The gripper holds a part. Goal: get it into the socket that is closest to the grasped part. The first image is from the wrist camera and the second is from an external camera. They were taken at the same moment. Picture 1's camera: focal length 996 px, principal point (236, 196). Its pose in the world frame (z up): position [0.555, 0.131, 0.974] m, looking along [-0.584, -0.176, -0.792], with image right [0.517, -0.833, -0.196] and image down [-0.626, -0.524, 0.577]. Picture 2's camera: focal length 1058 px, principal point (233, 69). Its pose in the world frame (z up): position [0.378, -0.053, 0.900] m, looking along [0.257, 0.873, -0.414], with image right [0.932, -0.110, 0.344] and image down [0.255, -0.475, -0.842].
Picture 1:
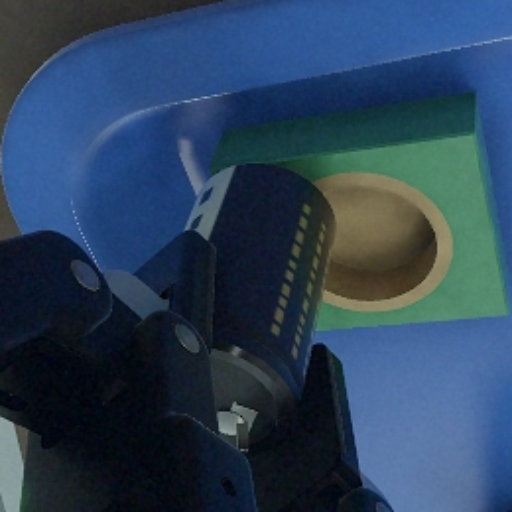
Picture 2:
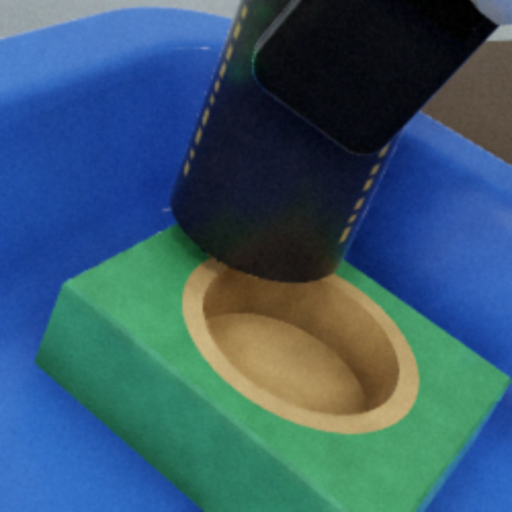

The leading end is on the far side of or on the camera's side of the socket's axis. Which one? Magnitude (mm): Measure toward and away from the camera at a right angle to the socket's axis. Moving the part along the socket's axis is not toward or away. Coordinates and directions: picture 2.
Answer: far side, 17 mm
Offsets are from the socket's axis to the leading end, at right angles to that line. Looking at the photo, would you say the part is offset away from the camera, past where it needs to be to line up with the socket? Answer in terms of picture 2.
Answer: Yes
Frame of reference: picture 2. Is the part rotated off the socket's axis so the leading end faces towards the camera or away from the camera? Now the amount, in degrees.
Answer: away, 1°
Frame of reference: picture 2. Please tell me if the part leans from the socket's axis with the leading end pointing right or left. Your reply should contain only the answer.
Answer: right
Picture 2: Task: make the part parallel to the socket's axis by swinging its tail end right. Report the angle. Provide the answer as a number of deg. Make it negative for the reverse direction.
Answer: +2
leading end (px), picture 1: (265, 219)
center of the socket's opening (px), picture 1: (362, 245)
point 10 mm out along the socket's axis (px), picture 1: (357, 275)
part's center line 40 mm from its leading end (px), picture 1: (223, 355)
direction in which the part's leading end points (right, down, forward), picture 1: [0.21, -0.59, 0.78]
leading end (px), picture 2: (256, 225)
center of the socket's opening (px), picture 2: (301, 333)
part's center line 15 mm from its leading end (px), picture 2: (287, 150)
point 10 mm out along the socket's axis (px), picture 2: (327, 282)
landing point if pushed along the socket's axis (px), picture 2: (249, 239)
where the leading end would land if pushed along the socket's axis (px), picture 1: (268, 211)
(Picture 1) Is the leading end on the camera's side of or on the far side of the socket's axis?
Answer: camera's side
